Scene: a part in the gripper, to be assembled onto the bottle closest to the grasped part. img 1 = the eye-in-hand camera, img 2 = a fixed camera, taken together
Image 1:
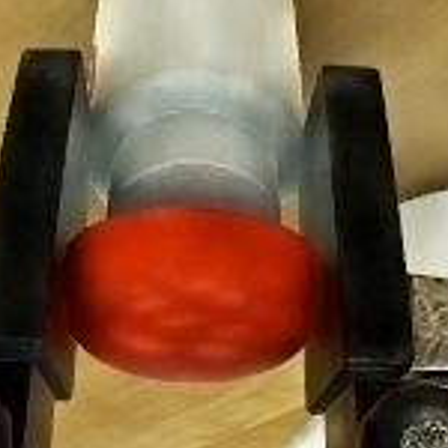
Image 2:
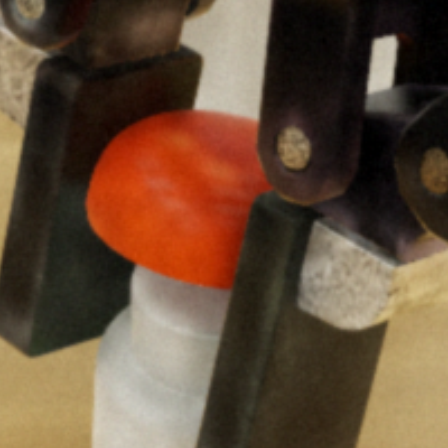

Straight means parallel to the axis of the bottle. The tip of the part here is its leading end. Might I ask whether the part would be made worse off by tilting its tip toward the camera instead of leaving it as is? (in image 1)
Yes

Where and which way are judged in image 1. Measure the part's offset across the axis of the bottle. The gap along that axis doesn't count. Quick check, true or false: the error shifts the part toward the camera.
True

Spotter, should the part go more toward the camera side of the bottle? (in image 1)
No

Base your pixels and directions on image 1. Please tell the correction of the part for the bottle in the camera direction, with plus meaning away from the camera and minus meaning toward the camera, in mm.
+2.4 mm
